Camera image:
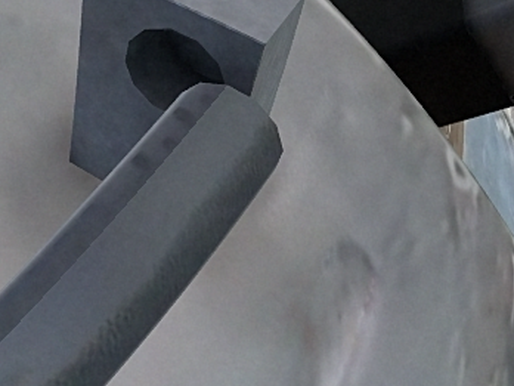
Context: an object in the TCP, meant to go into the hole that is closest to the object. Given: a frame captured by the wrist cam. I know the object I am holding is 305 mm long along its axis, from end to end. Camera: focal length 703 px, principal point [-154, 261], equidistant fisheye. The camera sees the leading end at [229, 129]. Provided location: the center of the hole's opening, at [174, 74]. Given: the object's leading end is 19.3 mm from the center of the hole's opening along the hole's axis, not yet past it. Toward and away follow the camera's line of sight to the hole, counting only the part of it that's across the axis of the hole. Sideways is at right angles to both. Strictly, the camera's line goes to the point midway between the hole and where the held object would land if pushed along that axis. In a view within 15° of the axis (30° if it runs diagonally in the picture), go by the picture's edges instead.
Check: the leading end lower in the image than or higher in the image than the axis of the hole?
Lower

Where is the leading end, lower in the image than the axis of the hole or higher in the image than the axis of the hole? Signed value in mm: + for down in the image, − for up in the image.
+25.6

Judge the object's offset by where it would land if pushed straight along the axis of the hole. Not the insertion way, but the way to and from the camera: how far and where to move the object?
16.5 mm farther from the camera

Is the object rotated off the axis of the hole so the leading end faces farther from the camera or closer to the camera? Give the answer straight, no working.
Closer

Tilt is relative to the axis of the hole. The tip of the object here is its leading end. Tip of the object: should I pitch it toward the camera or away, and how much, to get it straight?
Away, 5.3°

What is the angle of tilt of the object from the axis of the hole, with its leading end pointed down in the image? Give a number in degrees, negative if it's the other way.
-1.0

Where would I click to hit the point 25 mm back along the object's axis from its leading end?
[191, 178]

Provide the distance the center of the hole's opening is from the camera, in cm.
25.5 cm

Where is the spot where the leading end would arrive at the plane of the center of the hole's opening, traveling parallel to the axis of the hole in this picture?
[252, 99]

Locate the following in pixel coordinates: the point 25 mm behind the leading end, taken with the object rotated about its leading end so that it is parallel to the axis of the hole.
[194, 173]
